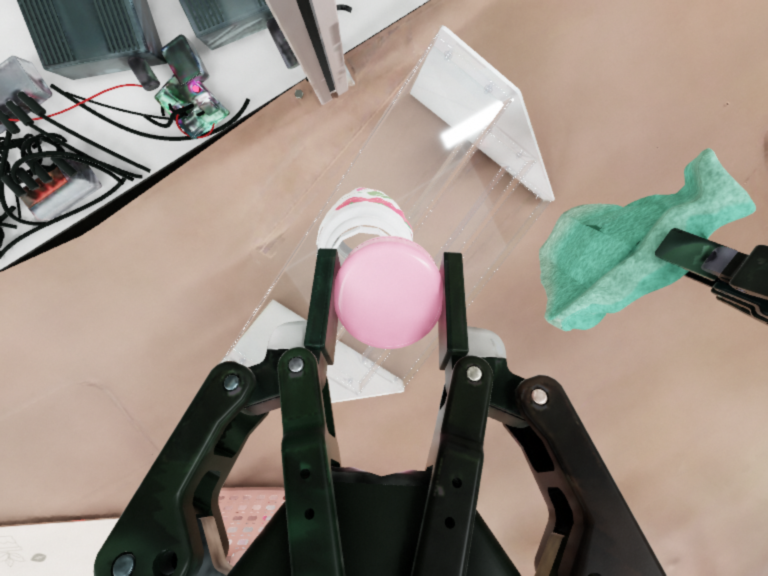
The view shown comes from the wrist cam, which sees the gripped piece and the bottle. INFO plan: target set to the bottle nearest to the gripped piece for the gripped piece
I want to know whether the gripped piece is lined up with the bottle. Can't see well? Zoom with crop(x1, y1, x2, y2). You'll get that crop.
crop(280, 170, 460, 350)
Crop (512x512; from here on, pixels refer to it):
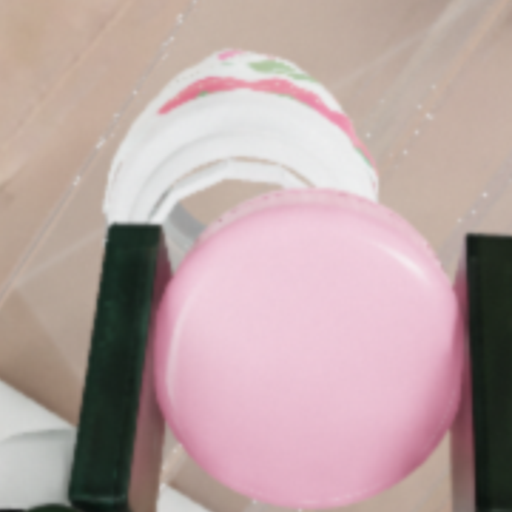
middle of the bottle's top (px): [243, 277]
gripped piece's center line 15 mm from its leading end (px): [308, 364]
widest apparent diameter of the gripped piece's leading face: 292 px
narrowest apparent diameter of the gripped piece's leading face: 281 px
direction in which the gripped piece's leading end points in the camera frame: [0.03, -0.26, 0.97]

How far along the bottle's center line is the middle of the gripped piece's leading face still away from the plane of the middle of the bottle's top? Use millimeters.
Can't tell exactly from nearly end-on: roughly 11 to 30 mm. A look from the side would help.
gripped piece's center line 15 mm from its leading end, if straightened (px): [317, 363]
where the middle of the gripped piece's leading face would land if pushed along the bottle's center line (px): [301, 292]

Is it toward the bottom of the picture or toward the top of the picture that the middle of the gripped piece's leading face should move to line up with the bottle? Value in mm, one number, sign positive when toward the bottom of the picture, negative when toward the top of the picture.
-3

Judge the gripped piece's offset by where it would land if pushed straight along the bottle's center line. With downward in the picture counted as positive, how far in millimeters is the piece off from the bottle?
+3 mm

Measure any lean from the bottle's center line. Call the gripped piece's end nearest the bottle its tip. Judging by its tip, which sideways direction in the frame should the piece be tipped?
Left

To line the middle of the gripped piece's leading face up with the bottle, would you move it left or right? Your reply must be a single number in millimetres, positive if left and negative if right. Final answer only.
9
